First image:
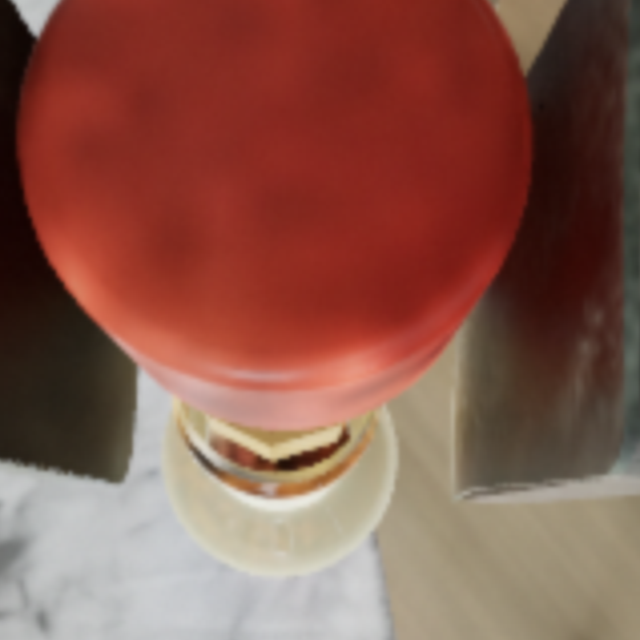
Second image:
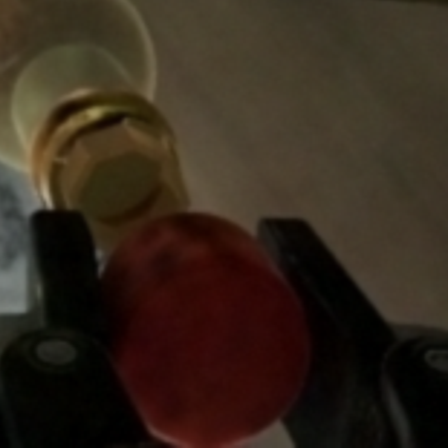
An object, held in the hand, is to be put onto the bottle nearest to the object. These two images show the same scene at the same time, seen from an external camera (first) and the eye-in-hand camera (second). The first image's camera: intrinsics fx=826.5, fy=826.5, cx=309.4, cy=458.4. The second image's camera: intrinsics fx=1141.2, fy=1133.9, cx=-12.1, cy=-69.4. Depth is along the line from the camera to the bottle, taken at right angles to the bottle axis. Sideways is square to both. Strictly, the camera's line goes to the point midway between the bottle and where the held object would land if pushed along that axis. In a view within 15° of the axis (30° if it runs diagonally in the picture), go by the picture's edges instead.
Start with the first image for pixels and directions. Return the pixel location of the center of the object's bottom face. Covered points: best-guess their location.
(284, 233)
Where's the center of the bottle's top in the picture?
(279, 351)
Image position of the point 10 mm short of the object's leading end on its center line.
(282, 156)
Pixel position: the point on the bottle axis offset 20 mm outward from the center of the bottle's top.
(276, 282)
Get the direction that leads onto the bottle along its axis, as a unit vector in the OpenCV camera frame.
[-0.03, 0.14, 0.99]
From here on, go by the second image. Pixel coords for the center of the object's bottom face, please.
(186, 302)
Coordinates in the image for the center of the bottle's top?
(129, 201)
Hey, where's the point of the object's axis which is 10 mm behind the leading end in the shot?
(207, 340)
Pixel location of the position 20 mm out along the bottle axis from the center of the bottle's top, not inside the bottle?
(158, 251)
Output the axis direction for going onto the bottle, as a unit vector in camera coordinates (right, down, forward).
[-0.08, -0.12, 0.99]
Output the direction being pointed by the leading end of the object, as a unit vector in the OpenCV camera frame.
[-0.07, -0.14, 0.99]
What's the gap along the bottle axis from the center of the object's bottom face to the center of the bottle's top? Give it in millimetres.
32.9 mm
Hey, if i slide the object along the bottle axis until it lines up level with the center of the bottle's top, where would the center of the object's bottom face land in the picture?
(133, 210)
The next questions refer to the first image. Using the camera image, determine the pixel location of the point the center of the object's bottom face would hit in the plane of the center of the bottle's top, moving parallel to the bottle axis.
(286, 366)
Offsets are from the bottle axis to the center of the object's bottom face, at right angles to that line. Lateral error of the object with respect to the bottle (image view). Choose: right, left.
Right
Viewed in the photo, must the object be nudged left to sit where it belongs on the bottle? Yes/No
Yes
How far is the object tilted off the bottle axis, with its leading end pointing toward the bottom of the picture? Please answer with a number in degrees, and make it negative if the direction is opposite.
-1.4
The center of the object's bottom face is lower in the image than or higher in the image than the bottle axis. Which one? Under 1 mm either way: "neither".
lower
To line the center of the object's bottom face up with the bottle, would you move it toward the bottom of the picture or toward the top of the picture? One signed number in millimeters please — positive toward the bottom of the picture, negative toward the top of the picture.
-1.6
